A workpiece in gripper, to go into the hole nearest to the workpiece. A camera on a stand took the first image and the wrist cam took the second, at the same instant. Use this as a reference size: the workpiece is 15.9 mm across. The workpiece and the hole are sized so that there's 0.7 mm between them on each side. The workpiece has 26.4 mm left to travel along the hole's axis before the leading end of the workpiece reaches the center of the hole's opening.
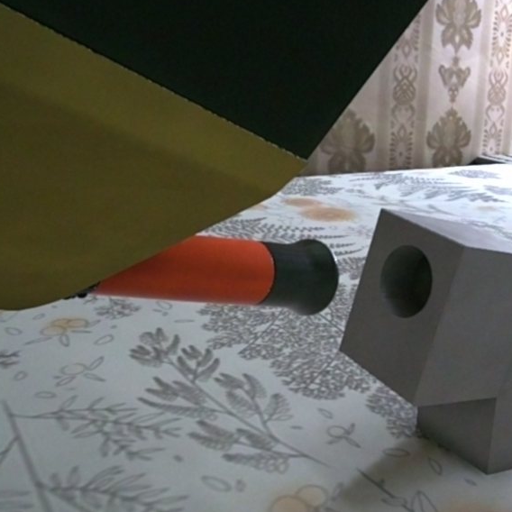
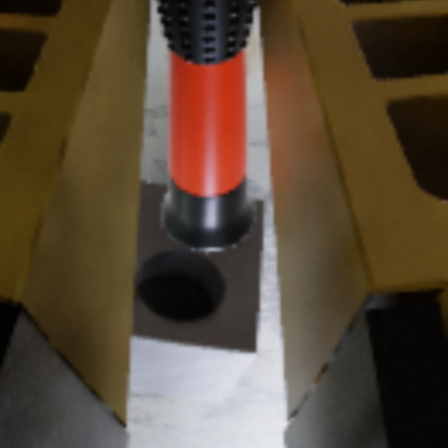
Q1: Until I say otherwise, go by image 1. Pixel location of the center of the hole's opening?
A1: [405, 281]

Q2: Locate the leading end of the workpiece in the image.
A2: [313, 277]

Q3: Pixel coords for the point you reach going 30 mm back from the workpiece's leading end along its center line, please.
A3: [192, 268]

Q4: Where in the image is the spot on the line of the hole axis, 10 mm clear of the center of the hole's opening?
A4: [373, 278]

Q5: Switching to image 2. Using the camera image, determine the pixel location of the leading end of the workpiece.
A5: [208, 216]

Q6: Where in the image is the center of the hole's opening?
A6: [180, 285]

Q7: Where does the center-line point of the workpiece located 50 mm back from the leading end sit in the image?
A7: [206, 28]

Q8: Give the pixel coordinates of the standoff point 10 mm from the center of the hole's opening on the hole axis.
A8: [189, 262]

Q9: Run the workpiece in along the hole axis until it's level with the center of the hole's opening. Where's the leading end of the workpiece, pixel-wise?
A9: [182, 281]

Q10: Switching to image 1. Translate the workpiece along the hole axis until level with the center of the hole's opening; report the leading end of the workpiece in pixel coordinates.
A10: [403, 284]

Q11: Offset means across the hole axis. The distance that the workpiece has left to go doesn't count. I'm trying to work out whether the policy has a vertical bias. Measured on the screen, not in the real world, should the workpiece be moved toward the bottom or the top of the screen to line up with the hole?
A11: Top

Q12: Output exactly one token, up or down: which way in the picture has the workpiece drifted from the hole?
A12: down

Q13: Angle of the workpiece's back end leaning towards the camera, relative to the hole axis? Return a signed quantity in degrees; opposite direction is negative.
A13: +11

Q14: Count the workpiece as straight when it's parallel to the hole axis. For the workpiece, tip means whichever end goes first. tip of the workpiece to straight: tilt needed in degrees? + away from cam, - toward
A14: -11°

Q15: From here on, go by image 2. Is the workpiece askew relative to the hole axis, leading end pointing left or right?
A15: Right
